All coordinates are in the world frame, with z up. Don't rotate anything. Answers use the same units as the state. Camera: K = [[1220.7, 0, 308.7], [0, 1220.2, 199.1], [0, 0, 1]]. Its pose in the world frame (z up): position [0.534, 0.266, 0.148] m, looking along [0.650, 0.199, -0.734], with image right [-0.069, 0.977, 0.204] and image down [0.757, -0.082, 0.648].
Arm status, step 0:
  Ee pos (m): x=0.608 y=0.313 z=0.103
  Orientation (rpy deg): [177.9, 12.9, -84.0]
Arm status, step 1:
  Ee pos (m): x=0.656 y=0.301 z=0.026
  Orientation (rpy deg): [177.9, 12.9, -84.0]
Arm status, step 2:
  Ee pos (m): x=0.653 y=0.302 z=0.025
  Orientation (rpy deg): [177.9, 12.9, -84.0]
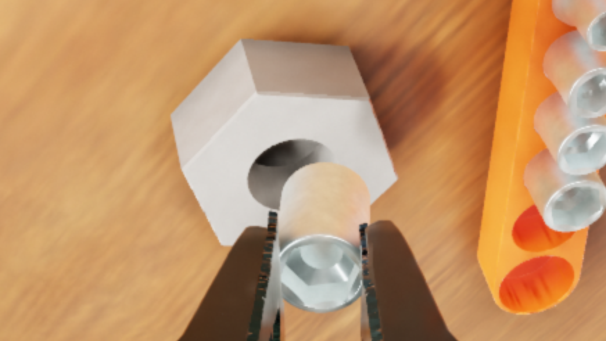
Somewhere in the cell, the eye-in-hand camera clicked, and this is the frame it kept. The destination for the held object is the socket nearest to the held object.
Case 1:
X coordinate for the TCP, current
0.653 m
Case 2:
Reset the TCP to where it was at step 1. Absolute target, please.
x=0.656 y=0.301 z=0.026
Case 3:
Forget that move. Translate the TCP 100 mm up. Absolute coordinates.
x=0.653 y=0.302 z=0.125
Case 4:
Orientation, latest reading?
[177.9, 12.9, -84.0]
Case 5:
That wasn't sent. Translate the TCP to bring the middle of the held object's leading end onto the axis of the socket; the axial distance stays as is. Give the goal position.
x=0.664 y=0.301 z=0.025
